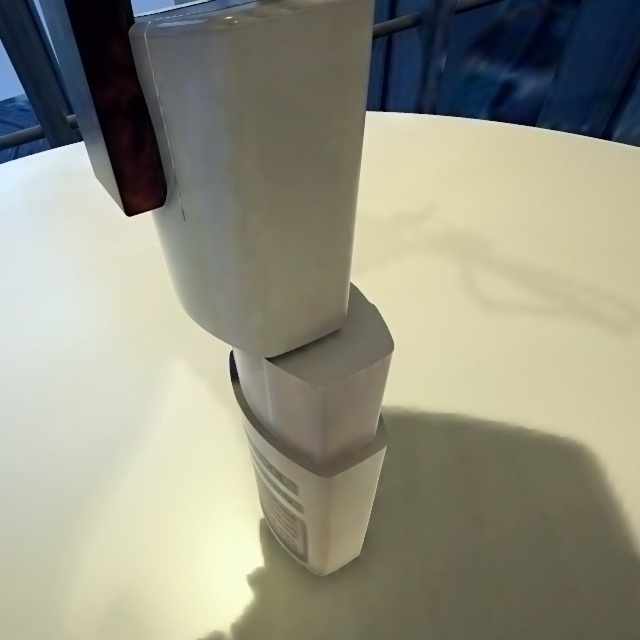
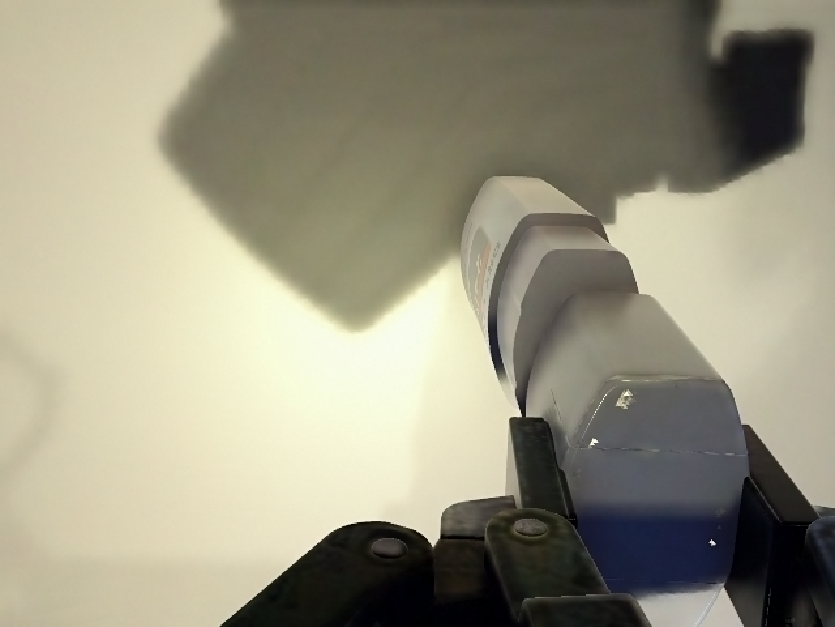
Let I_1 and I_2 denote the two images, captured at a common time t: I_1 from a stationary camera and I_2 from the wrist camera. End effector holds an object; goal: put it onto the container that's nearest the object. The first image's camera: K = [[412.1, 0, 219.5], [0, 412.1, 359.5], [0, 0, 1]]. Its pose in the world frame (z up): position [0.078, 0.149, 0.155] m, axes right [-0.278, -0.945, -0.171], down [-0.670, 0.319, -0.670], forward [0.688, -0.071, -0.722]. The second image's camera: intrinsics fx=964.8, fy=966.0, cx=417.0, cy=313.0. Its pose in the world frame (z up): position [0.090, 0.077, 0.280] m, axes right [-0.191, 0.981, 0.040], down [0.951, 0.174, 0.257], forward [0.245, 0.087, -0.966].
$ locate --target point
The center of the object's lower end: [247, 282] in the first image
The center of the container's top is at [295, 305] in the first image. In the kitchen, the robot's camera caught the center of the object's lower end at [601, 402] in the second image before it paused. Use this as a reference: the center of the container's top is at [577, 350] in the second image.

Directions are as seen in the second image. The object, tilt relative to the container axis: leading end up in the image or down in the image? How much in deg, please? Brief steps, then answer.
Leading end at [601, 402]
30 mm back along its center line: [631, 473]
If it were straight, that would be at [641, 465]
The difference has a component of 8.7 px down in the image
At about 5.57 px/mm, that's 8.7 / 5.57 = 1.6 mm
Its back end leans asin(1.6 / 30) = 3° that way, so its leading end points up in the image
Final answer: Up, 3°
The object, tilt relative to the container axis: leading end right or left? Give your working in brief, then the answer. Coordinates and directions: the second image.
Leading end at [601, 402]
30 mm back along its center line: [631, 473]
If it were straight, that would be at [641, 465]
The difference has a component of 9.2 px left
At about 5.95 px/mm, that's 9.2 / 5.95 = 1.5 mm
Its back end leans asin(1.5 / 30) = 3° that way, so its leading end points right
Final answer: Right
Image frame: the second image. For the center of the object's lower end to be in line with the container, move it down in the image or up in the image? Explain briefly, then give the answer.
Leading end at [601, 402], container at [577, 350]
Gap along the axis ≈ 1.9 mm
Pushed straight on, it lands at [599, 399]
Its miss has a component of 49.3 px down in the image
Scale that way ≈ 4.84 px/mm
Offset = 49.3 / 4.84 = 10.2 mm
Final answer: Up
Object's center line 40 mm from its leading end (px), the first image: [218, 43]
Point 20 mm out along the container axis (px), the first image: [290, 210]
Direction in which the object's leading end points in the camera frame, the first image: [0.15, 0.72, 0.68]
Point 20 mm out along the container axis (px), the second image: [600, 384]
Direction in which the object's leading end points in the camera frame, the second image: [0.01, -0.31, 0.95]
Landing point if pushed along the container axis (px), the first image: [248, 290]
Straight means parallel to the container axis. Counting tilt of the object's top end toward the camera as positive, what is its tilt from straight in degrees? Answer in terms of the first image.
-4°
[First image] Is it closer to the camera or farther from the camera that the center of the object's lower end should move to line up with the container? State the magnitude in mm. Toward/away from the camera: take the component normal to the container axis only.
Closer, 6.7 mm
